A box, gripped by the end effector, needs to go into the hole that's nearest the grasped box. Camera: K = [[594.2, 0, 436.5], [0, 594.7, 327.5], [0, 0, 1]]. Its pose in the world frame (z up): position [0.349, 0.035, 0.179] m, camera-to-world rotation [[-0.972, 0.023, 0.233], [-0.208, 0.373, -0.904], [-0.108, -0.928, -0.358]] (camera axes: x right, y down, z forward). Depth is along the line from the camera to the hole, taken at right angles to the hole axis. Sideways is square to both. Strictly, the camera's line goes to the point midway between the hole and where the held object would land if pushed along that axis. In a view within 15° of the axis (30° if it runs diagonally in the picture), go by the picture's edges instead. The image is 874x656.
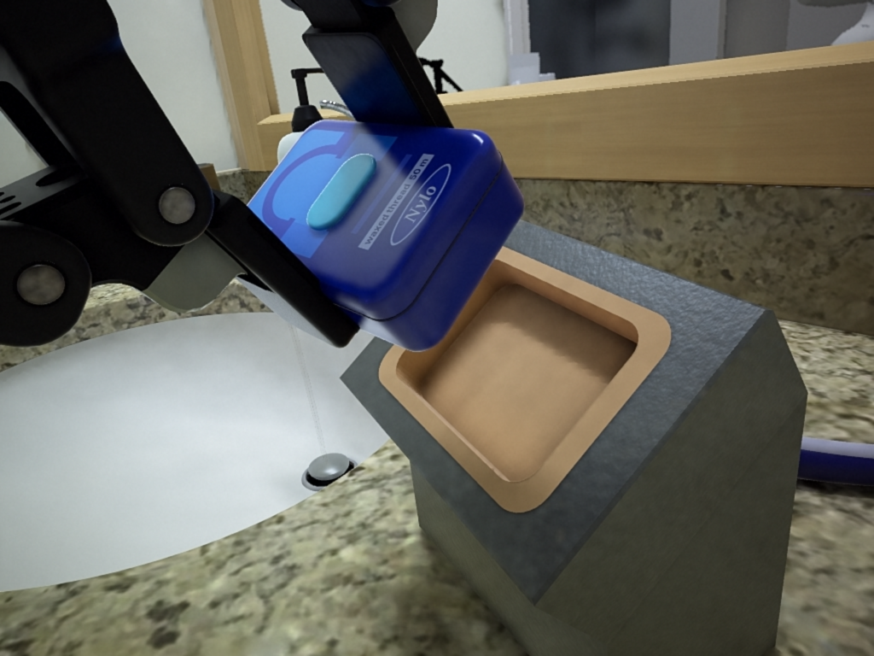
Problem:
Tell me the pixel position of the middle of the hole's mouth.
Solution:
(499, 353)

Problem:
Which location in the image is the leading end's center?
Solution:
(389, 250)

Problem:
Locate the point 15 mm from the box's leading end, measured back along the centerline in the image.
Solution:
(349, 204)

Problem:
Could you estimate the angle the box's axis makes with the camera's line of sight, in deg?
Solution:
52°

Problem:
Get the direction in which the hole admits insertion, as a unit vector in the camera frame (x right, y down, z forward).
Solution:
[0.58, 0.54, 0.61]

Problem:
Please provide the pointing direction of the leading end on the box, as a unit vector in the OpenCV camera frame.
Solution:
[0.47, 0.51, 0.72]

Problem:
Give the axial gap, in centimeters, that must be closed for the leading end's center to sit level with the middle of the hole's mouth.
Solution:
3.8 cm

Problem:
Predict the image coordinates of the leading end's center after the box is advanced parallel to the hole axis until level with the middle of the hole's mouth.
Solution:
(484, 343)

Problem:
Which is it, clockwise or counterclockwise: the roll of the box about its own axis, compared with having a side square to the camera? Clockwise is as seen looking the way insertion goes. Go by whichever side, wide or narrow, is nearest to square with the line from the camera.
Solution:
Counterclockwise

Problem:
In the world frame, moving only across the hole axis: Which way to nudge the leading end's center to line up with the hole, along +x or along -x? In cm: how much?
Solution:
-x, 0.4 cm

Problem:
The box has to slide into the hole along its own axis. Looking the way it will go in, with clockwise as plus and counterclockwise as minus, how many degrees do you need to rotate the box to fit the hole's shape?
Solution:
+13°

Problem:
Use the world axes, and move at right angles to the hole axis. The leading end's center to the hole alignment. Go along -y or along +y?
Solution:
+y

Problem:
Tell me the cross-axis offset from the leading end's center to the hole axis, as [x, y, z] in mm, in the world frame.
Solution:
[-4.4, 5.0, -0.7]

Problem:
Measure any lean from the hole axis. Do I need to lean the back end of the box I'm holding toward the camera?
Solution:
No.

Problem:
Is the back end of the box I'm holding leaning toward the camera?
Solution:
Yes.

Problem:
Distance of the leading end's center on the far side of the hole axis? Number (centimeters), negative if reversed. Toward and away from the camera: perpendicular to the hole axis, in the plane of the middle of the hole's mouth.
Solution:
0.7

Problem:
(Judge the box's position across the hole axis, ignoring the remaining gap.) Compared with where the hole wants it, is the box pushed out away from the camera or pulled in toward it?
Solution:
Pushed out

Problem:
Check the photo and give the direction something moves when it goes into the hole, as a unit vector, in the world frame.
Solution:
[-0.41, -0.47, -0.78]
